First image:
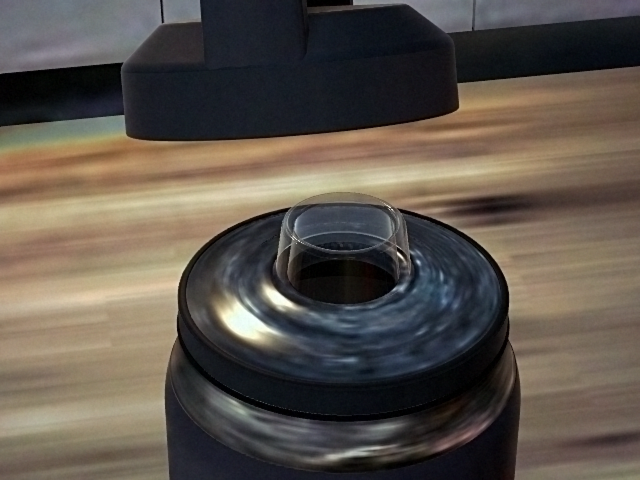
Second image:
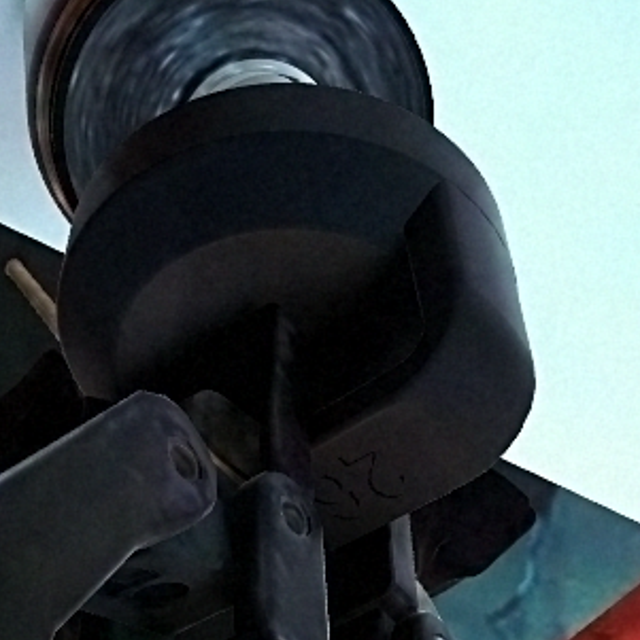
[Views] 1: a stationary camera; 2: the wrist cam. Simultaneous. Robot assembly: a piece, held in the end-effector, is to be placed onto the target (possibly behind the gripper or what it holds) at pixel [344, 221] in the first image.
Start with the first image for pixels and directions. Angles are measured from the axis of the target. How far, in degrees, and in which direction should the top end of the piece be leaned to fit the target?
4.6° to the right
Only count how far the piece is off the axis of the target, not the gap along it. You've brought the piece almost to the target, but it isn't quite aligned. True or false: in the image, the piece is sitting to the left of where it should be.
True
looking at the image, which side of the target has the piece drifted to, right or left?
left
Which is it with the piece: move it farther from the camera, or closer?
Move it closer to the camera, 14.0 mm.
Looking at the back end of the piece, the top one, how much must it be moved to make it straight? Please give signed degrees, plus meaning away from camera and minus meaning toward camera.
-23.4°
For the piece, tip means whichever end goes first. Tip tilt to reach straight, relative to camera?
23.4° away from the camera.
